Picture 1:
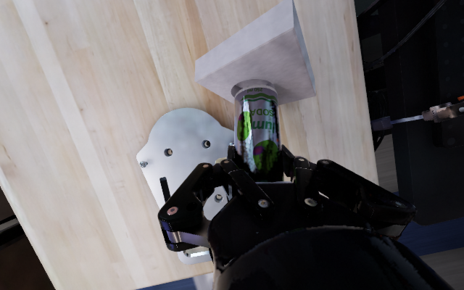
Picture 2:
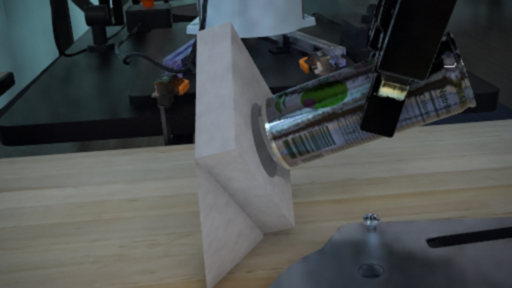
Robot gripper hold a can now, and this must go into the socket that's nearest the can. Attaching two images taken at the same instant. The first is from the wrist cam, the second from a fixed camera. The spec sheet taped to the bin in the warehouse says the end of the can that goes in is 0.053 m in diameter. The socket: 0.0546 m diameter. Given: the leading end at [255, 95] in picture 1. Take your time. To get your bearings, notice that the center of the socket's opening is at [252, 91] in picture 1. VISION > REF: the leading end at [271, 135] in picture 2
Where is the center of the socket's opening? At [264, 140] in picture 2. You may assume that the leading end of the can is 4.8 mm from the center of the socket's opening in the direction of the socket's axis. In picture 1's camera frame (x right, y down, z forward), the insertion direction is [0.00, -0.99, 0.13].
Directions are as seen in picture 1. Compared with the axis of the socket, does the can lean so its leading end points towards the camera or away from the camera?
Away
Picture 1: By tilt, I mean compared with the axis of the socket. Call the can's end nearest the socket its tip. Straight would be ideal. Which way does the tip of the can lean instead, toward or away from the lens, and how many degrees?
Away from the lens, 5.7°
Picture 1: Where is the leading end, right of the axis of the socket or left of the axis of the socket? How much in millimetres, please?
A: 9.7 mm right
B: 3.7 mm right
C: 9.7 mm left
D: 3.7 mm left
B
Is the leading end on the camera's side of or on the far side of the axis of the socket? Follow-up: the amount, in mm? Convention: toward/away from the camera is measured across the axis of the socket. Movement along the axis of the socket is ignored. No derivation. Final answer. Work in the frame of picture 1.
0.2 mm to the camera's side
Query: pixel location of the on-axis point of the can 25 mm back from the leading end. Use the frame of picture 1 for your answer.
[256, 113]
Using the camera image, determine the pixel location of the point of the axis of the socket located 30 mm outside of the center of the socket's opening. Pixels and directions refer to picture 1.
[252, 114]
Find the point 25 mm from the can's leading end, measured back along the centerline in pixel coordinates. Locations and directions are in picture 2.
[303, 124]
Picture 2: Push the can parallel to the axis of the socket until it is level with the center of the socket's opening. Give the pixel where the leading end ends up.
[265, 137]
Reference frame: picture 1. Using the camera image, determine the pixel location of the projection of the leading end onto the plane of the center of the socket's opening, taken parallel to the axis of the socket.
[255, 91]
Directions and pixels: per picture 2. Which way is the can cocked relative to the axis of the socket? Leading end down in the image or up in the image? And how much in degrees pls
5.4° down
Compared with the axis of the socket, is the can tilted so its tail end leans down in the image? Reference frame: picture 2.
No
